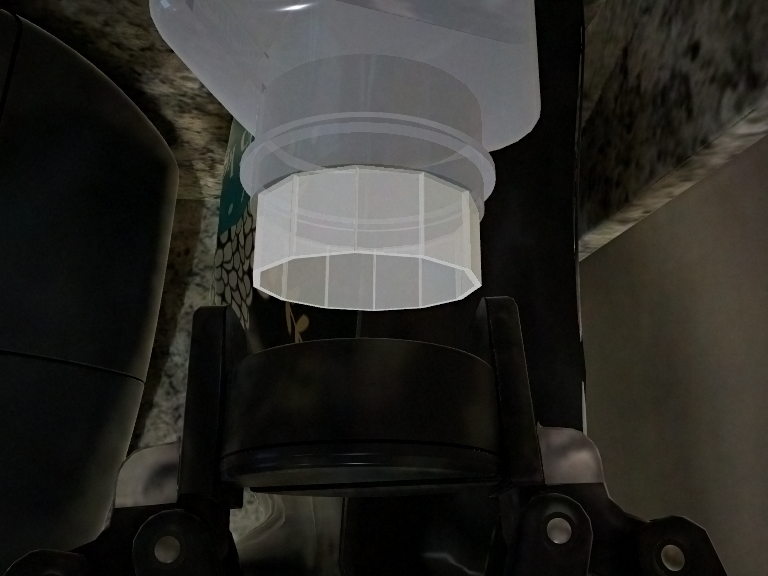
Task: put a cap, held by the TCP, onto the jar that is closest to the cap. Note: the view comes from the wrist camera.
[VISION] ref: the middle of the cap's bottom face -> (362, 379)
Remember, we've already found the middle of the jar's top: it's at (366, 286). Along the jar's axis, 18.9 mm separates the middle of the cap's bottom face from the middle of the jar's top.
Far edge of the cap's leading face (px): (362, 409)
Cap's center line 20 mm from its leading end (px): (362, 482)
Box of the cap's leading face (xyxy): [228, 336, 494, 409]
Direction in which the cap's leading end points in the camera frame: [-0.01, -0.91, 0.41]
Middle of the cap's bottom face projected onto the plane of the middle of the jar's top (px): (364, 290)

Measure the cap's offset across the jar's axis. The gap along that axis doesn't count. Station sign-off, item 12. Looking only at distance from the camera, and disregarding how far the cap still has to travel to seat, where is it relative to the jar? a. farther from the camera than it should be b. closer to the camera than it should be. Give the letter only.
a

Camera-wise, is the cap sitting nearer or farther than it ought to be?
farther

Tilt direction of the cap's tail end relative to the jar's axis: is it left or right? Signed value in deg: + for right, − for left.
1

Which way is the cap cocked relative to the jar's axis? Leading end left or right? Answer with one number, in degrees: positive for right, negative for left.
-1

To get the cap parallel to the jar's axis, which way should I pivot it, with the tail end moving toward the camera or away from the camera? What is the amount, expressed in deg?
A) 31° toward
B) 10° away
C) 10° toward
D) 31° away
B
